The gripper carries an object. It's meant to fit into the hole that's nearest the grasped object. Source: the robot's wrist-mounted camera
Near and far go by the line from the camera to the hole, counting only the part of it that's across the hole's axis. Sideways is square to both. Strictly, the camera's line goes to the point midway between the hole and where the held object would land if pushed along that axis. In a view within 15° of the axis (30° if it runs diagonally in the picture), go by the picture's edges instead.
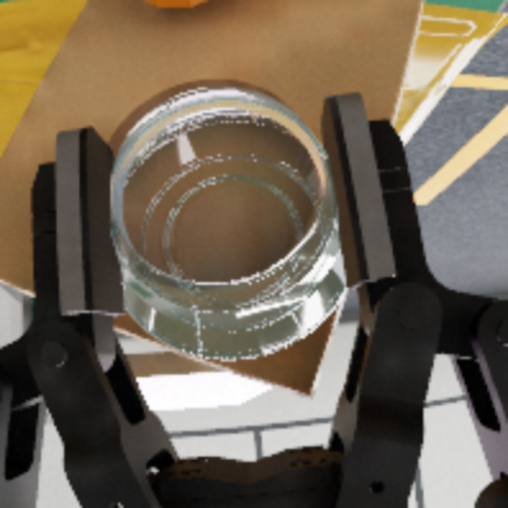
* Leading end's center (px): [232, 239]
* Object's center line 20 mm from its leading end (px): [224, 210]
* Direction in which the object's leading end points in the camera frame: [0.06, 0.39, 0.92]
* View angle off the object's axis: 19°
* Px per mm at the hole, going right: 3.6
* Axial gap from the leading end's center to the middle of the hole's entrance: 4.0 mm
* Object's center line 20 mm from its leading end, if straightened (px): [219, 212]
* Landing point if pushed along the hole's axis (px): [235, 244]
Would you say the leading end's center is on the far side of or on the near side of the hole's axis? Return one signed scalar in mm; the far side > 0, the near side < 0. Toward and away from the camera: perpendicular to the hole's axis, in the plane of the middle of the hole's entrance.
-22.1
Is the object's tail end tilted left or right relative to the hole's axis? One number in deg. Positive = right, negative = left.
4
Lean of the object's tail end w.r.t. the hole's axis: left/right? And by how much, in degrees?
4° right
